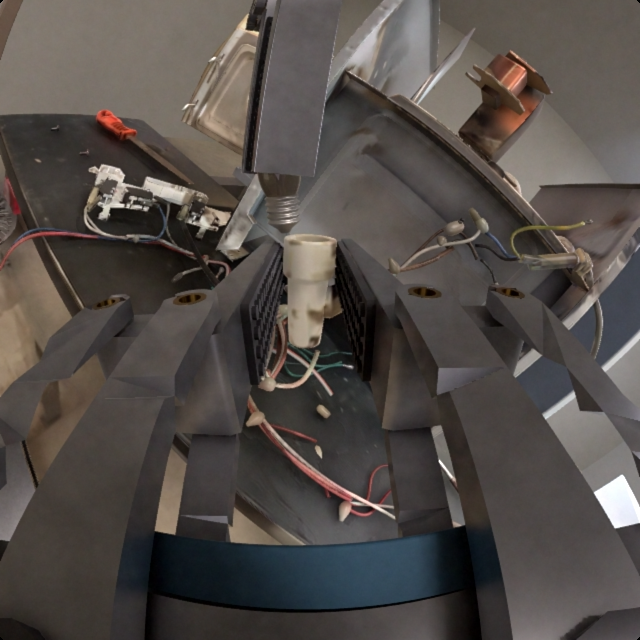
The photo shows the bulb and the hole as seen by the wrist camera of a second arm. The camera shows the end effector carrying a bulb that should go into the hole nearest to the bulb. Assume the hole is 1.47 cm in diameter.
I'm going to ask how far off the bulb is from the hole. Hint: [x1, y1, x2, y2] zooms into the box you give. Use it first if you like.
[190, 110, 360, 280]
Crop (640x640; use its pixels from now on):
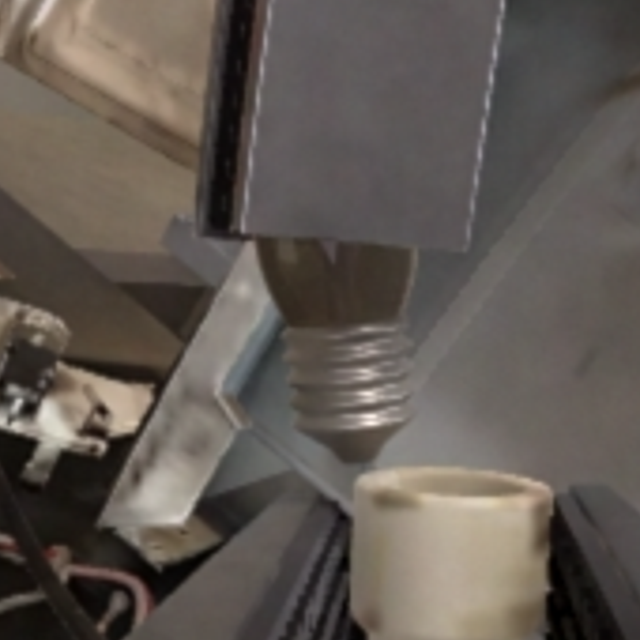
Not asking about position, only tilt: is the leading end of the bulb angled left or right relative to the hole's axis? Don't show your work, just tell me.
right
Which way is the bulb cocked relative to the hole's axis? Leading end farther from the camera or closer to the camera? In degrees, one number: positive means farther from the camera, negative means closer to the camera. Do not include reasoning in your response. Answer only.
4
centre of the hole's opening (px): [454, 482]
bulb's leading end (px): [359, 462]
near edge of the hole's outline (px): [456, 494]
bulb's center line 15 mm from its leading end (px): [345, 326]
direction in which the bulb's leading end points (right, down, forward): [0.07, 0.87, 0.49]
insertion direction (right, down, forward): [-0.07, 0.91, 0.42]
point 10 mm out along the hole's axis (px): [460, 391]
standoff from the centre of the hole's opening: 1.6 mm
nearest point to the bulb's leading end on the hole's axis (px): [455, 468]
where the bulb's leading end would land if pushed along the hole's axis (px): [358, 476]
